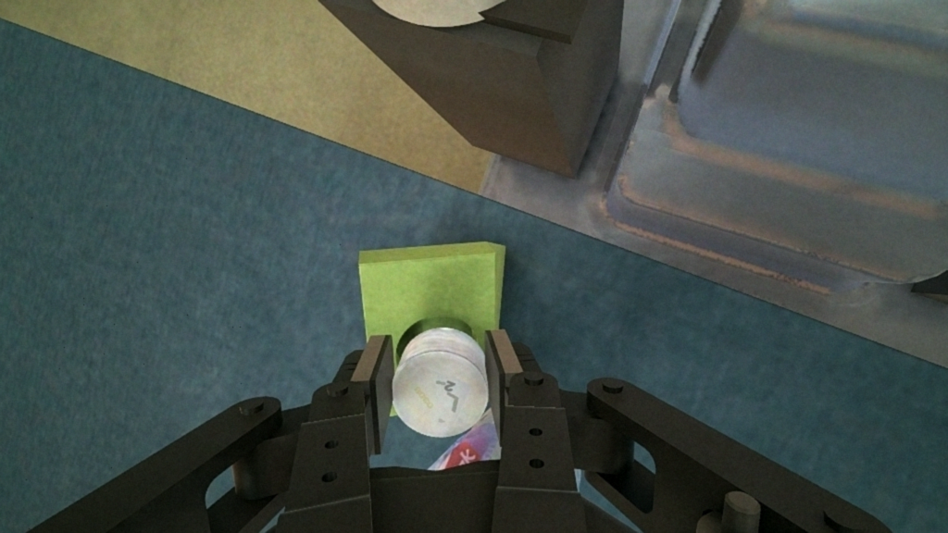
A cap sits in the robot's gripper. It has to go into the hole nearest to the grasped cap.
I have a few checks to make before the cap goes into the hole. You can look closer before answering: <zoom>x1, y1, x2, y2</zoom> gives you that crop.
<zoom>380, 270, 550, 440</zoom>
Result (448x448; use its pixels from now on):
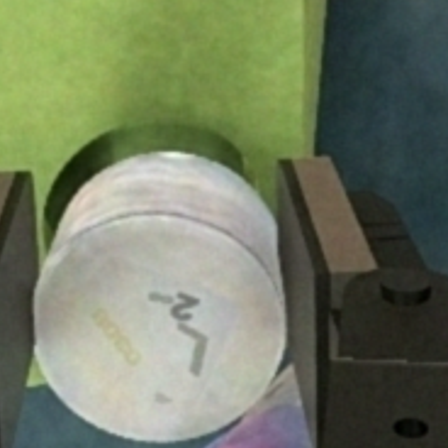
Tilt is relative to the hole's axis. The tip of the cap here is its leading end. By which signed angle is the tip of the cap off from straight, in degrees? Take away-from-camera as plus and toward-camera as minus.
+8.6°
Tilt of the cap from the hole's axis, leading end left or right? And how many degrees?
Right, 11.1 degrees
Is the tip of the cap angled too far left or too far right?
Too far right
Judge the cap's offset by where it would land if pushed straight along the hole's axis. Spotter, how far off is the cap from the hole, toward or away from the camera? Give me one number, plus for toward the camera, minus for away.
+2 mm
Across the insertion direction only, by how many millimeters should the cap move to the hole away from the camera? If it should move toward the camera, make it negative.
+2 mm
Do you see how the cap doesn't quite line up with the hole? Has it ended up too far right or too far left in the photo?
It's ended up too far right.
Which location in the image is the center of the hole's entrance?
[153, 219]
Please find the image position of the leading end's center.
[169, 255]
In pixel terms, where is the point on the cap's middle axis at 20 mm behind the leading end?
[158, 327]
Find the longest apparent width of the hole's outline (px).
222 px
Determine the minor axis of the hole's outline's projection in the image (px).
190 px
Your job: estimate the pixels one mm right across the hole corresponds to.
6.4
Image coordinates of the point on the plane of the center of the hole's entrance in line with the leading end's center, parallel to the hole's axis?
[155, 208]
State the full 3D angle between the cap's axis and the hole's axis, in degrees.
14.0 degrees
